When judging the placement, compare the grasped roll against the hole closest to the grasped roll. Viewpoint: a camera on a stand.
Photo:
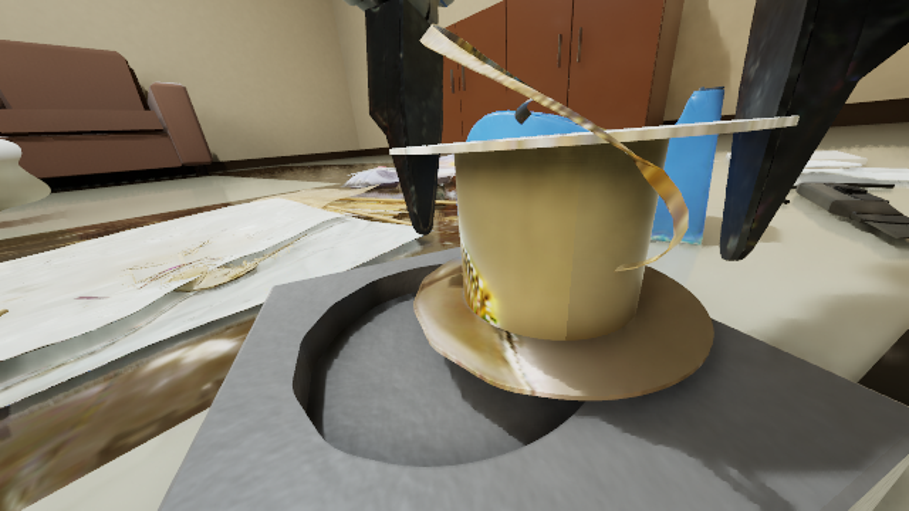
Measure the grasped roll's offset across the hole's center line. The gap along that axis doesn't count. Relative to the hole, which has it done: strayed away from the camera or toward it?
away
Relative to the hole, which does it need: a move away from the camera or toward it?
toward
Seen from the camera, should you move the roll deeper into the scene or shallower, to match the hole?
Shallower
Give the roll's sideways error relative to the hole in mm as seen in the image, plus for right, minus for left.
+27.8 mm
